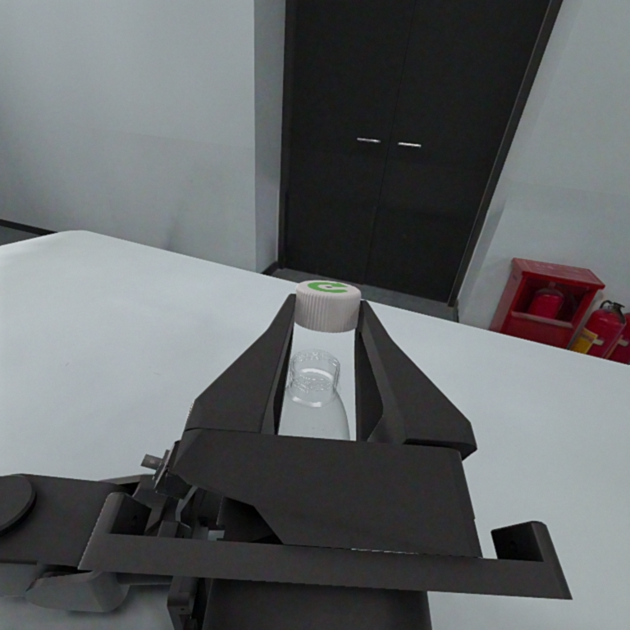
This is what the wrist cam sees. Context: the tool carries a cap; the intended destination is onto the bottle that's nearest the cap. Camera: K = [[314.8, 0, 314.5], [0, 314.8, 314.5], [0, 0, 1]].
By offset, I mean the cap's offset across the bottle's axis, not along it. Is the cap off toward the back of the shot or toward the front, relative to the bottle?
Toward the front

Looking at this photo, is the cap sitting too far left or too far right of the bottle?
It's sitting too far right.

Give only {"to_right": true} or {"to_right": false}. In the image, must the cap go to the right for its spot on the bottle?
{"to_right": false}

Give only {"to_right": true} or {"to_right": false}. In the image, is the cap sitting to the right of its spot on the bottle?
{"to_right": true}

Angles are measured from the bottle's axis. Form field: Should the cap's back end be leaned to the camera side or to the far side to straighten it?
The back end should be leaned 12.4° to the camera side.

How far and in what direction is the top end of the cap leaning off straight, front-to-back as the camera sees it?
12.4° away from the camera

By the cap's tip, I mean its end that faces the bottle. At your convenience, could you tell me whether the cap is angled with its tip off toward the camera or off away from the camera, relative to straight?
Toward
